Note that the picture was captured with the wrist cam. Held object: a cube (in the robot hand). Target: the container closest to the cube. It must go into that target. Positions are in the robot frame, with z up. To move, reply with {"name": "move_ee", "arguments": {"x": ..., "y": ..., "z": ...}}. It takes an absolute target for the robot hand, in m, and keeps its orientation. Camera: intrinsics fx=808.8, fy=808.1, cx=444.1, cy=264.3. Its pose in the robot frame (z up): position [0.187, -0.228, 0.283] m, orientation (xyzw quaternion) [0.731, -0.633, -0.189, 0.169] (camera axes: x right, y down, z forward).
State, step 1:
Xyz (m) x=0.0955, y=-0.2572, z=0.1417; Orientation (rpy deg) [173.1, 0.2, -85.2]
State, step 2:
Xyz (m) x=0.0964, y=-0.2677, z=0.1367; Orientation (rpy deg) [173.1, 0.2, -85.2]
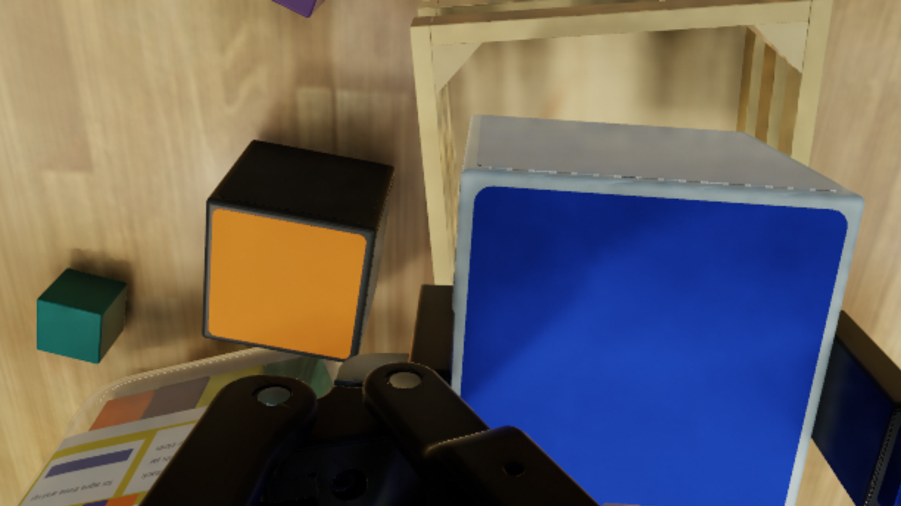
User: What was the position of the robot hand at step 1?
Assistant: x=0.0955, y=-0.2572, z=0.1417
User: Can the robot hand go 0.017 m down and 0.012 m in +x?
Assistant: {"name": "move_ee", "arguments": {"x": 0.1084, "y": -0.2677, "z": 0.1197}}
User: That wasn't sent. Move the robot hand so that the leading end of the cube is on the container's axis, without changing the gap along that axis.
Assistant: {"name": "move_ee", "arguments": {"x": 0.0774, "y": -0.2799, "z": 0.1367}}
